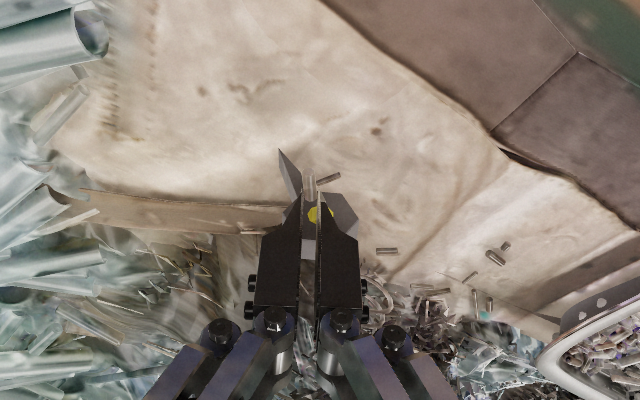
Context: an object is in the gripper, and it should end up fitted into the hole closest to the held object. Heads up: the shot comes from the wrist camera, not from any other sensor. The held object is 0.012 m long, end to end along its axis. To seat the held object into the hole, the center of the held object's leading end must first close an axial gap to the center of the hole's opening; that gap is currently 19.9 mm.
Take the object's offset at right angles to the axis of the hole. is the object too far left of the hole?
yes
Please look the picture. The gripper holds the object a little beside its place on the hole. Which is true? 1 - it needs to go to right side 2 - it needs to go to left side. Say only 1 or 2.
1
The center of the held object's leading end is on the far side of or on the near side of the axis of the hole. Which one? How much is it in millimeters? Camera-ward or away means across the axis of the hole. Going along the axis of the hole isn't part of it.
Near side, 10.4 mm
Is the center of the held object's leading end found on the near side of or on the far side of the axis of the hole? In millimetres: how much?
Near side, 10.4 mm
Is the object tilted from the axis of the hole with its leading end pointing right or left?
Right
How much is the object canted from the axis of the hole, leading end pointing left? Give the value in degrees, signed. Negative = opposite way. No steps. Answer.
-6
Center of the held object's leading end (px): [311, 198]
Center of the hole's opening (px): [320, 215]
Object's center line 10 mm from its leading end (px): [308, 176]
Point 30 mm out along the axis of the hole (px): [323, 157]
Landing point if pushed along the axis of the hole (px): [310, 235]
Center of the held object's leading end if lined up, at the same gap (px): [322, 178]
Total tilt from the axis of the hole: 7 deg
